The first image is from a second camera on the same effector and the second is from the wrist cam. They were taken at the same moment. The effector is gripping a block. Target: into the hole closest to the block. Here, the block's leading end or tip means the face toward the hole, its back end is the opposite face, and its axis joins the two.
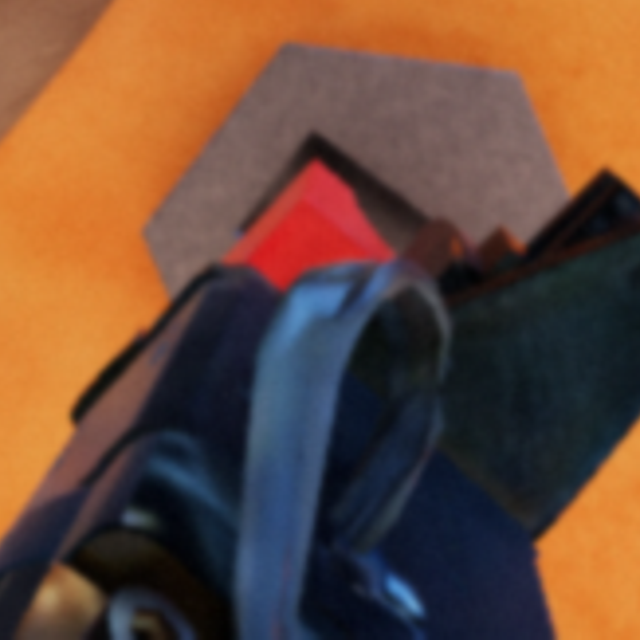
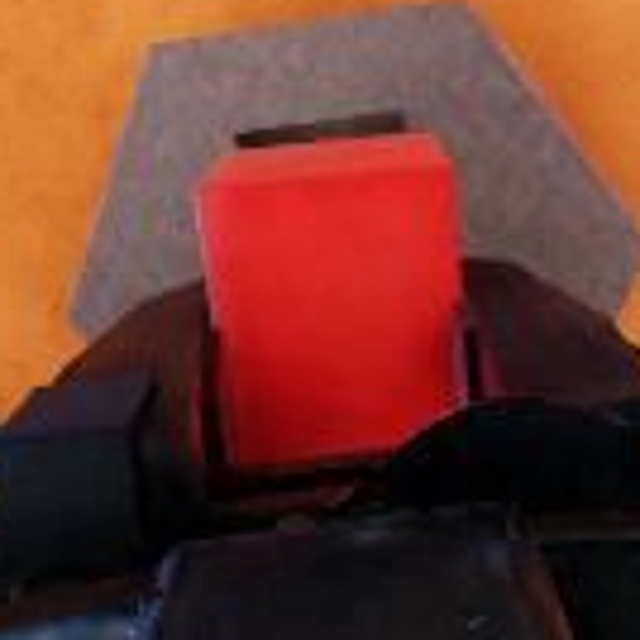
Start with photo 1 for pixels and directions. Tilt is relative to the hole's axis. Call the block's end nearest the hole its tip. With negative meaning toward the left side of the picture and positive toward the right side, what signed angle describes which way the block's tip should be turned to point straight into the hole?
-8°

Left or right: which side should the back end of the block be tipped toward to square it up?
Right

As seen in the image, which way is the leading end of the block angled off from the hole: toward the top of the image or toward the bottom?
top

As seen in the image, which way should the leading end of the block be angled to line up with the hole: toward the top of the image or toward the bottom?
bottom

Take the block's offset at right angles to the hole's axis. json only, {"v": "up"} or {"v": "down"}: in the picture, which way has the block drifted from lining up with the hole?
{"v": "down"}

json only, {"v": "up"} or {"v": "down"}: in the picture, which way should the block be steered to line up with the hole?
{"v": "up"}

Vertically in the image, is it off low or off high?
Low

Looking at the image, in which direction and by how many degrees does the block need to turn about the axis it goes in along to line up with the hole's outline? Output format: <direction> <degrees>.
counterclockwise 4

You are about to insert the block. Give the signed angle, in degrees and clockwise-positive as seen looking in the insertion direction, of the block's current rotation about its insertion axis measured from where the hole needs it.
+4°

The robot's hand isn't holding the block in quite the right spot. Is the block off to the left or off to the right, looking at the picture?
It's off to the left.

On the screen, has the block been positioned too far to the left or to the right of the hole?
It has been positioned too far to the left.
